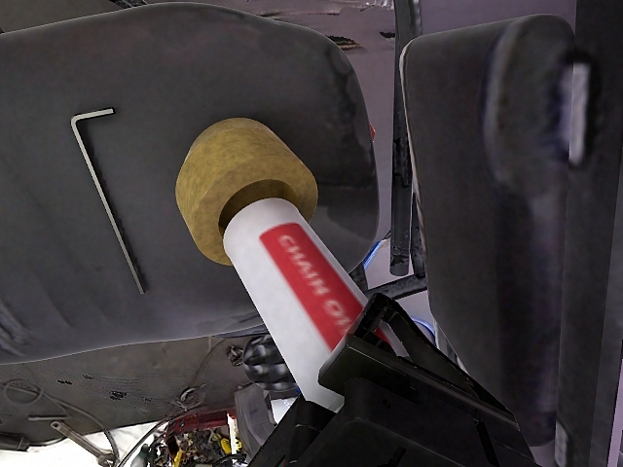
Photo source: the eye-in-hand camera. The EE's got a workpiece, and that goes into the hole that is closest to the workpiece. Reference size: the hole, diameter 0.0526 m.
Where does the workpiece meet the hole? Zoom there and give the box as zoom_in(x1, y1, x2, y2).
zoom_in(180, 160, 440, 420)
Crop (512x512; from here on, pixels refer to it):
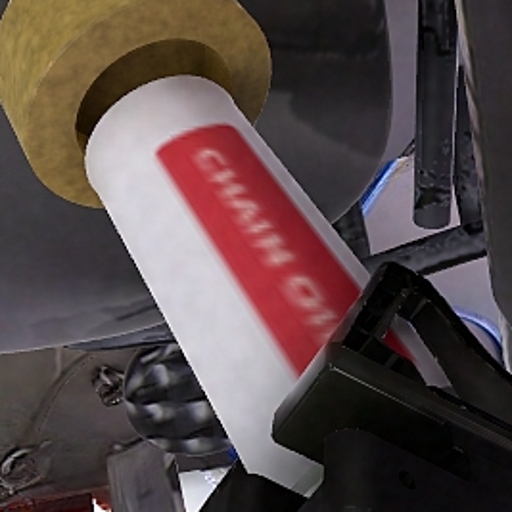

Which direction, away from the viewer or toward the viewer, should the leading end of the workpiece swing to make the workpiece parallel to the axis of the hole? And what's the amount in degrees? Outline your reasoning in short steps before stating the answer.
If it were straight, the workpiece would be seen about 47° from end-on
It's seen about 48° from end-on
Its back end leans 48 - 47 = 1° away from the viewer, so its leading end points toward the viewer
=> Away, 1°

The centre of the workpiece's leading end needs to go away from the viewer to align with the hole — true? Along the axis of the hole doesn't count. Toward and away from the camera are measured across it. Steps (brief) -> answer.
Leading end at (162, 141), hole at (157, 111)
Gap along the axis ≈ 3.5 mm
Pushed straight in, it lands at (158, 134)
Its miss has a component of 20.2 px away from the viewer
Scale that way ≈ 2.2 px/mm
Offset = 20.2 / 2.2 = 9.2 mm
=> No
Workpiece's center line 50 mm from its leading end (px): (236, 252)
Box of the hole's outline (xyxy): [75, 38, 232, 175]
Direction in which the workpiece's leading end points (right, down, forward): [-0.49, -0.62, 0.61]
